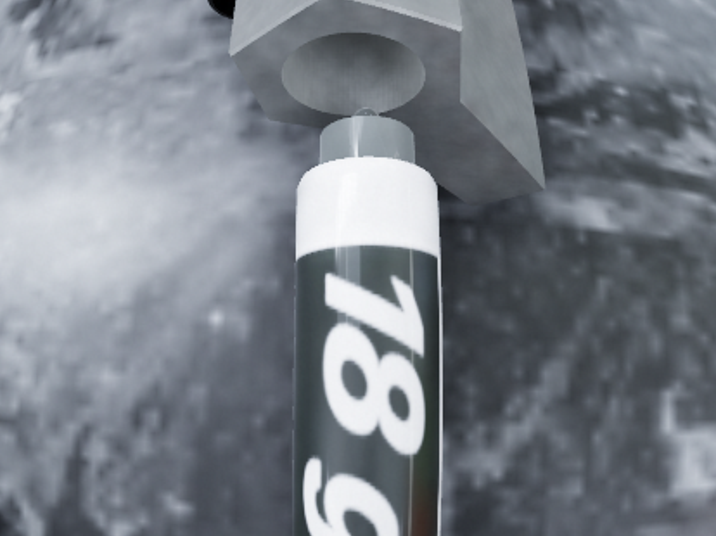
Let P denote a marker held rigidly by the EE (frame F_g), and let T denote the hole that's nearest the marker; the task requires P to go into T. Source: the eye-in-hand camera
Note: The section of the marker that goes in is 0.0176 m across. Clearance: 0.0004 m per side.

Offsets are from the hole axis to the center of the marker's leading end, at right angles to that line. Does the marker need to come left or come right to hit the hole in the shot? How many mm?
Left, 1.6 mm
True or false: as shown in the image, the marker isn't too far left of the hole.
True
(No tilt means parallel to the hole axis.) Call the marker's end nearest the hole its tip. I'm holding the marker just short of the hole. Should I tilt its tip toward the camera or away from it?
Away from the camera.
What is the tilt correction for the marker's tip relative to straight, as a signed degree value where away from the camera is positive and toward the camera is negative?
+3°
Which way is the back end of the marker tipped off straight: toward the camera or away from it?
The back end is tipped away from the camera.
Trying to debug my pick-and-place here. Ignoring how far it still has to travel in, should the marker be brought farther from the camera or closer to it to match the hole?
Closer
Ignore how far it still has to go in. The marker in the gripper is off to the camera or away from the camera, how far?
Away from the camera, 3.9 mm.
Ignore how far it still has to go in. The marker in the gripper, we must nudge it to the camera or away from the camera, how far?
To the camera, 3.9 mm.
